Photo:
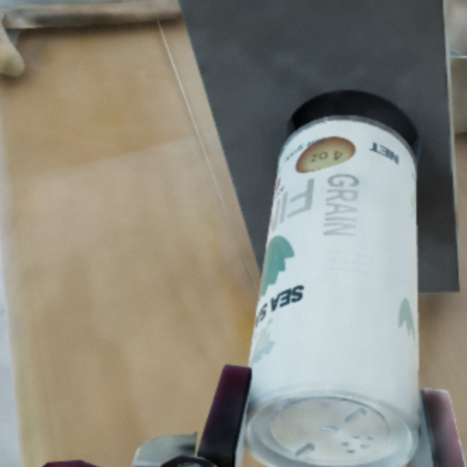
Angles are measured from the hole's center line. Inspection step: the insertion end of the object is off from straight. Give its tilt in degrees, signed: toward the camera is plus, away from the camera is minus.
3°
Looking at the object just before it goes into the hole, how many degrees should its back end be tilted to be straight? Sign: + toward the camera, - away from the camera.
+3°
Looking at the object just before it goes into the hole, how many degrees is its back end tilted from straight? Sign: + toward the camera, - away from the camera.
-3°
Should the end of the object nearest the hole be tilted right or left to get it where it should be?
right
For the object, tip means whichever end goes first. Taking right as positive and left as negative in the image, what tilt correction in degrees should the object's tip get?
3°
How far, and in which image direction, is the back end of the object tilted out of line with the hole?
3° to the right
